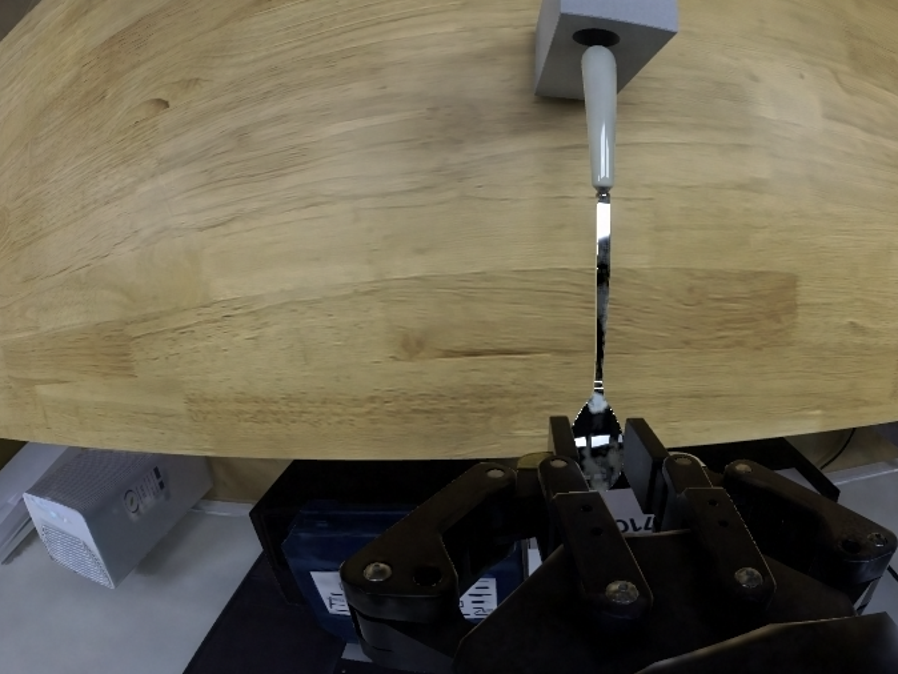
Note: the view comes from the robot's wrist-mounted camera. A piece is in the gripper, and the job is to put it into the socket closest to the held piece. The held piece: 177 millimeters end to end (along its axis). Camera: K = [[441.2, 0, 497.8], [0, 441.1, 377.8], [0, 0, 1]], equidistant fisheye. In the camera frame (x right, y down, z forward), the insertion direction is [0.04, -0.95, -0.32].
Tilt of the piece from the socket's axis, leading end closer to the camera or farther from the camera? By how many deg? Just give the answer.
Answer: farther, 6°

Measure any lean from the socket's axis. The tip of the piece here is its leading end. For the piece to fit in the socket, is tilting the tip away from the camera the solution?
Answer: No

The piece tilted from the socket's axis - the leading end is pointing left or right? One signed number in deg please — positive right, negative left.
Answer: -3

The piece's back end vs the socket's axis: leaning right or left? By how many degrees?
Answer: right, 3°
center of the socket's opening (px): (596, 38)
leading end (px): (597, 47)
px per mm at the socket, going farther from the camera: 1.0
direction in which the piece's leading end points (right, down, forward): [0.01, -0.98, -0.22]
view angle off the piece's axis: 59°
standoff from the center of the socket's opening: 3.5 mm
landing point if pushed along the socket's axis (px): (597, 39)
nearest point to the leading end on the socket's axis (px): (596, 45)
